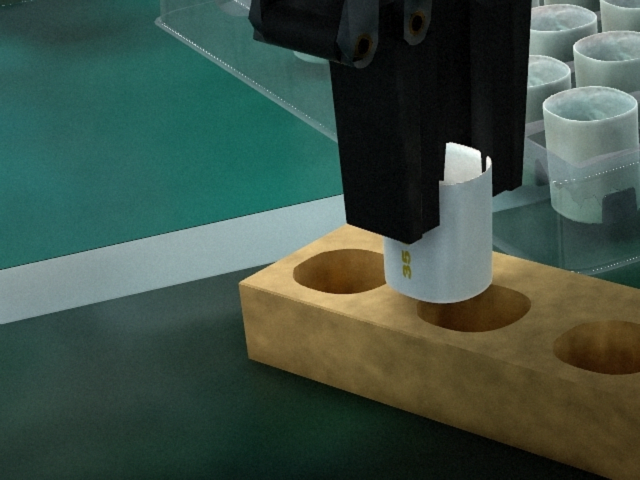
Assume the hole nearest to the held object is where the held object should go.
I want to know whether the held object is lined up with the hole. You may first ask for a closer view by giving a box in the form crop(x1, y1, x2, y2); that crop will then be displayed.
crop(310, 150, 590, 430)
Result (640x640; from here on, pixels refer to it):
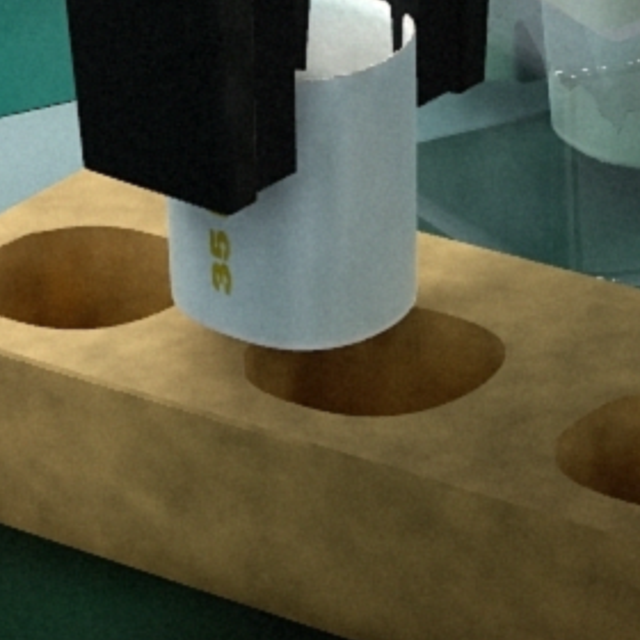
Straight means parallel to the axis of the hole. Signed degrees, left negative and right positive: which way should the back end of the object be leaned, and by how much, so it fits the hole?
-3°
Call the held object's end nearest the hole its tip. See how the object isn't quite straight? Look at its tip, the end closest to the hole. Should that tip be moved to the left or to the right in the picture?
Right
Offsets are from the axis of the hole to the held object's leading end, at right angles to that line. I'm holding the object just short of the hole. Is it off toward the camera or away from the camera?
It's off away from the camera.
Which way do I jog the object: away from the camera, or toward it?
toward
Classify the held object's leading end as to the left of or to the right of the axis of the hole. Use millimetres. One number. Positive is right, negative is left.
-8.9
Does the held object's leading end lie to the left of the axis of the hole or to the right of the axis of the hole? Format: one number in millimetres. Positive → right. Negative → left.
-8.9
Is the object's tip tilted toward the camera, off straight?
No.
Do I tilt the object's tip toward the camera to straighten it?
Yes.
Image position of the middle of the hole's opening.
(371, 358)
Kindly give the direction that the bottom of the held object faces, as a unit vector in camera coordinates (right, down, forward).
[0.05, 0.90, 0.44]
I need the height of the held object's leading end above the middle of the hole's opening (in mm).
7.0
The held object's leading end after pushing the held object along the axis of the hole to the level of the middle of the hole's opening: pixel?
(296, 351)
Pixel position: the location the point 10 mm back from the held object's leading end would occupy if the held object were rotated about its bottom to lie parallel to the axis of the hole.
(284, 222)
